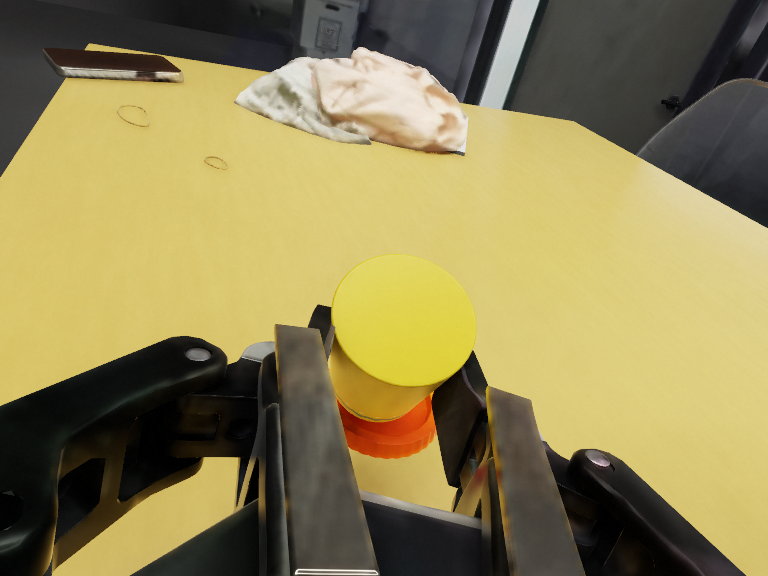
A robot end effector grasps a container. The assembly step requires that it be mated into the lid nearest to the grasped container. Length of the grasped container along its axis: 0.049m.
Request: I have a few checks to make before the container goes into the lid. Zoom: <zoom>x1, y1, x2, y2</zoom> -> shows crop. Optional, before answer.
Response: <zoom>230, 210, 560, 540</zoom>
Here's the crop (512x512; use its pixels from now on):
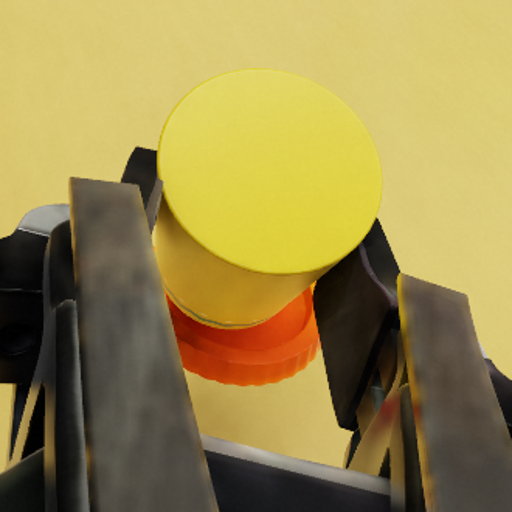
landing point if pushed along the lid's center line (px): [216, 297]
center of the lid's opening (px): [237, 285]
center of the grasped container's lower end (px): [228, 257]
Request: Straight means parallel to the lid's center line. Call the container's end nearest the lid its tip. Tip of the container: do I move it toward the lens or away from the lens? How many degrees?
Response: Toward the lens, 25°
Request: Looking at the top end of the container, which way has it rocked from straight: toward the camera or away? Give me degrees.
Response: Toward the camera, 25°
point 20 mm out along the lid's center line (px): [256, 227]
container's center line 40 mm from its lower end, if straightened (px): [269, 119]
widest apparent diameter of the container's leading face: 147 px
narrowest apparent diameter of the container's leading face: 137 px
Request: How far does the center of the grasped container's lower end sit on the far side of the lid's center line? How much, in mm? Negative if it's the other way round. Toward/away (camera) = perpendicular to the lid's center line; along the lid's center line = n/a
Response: -6.2
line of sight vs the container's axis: 22°
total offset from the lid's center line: 7.5 mm
